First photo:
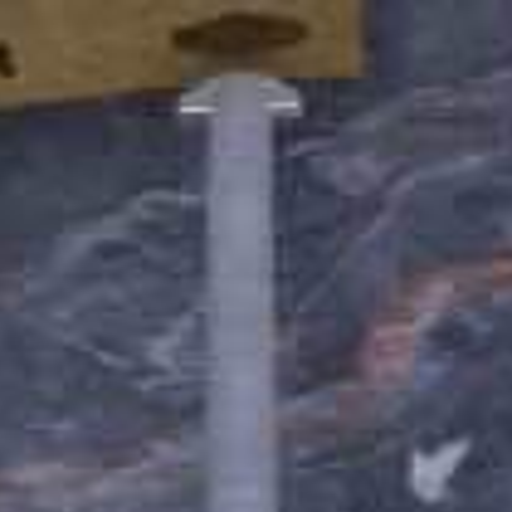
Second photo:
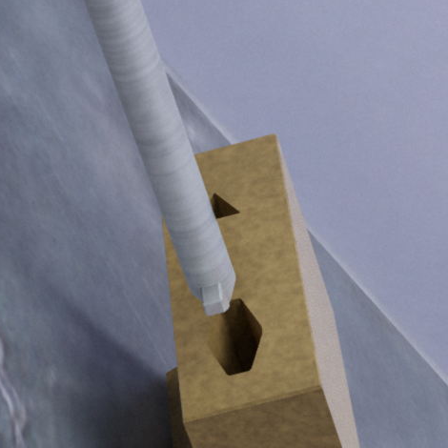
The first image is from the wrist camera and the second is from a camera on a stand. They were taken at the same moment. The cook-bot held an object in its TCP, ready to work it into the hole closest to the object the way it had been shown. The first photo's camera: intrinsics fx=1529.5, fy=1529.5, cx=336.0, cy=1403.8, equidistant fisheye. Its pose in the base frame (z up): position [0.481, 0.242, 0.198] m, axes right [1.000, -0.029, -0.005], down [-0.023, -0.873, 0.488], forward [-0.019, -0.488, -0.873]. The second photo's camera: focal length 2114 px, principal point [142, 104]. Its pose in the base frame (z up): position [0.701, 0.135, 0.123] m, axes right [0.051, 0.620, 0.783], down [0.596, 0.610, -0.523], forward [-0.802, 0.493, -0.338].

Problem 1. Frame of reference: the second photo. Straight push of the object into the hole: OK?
Yes. It's lined up and straight, so guide it straight in.
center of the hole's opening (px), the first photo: [240, 35]
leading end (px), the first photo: [239, 77]
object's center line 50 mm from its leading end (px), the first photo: [241, 412]
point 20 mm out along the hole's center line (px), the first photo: [242, 150]
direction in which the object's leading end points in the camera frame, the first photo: [-0.03, -0.99, -0.12]
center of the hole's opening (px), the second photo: [234, 336]
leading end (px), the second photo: [219, 301]
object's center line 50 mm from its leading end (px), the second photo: [123, 33]
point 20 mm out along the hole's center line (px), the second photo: [199, 239]
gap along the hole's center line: 7.3 mm
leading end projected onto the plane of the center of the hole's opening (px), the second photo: [231, 336]
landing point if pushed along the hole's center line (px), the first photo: [238, 37]
